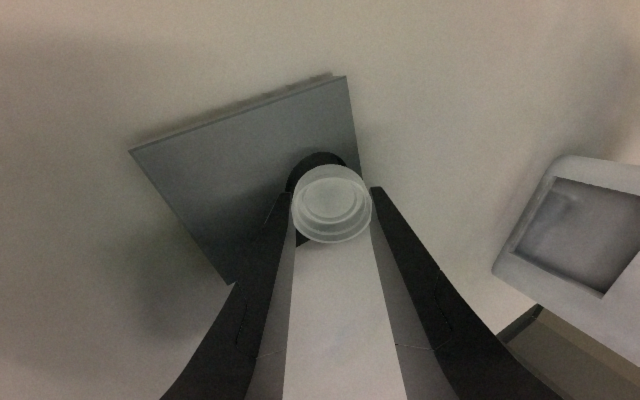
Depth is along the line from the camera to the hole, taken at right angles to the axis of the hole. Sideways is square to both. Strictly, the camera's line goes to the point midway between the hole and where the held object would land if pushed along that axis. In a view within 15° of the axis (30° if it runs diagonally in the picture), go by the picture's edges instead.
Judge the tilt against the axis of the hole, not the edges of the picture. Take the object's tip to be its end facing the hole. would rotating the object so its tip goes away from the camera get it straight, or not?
no
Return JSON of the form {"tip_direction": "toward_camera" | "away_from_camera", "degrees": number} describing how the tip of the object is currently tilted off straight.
{"tip_direction": "away_from_camera", "degrees": 15}
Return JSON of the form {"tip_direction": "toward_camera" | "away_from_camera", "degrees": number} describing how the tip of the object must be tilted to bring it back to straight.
{"tip_direction": "toward_camera", "degrees": 15}
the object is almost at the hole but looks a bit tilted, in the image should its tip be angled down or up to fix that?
its tip should be angled down.
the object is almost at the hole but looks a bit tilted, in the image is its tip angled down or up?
its tip is angled up.
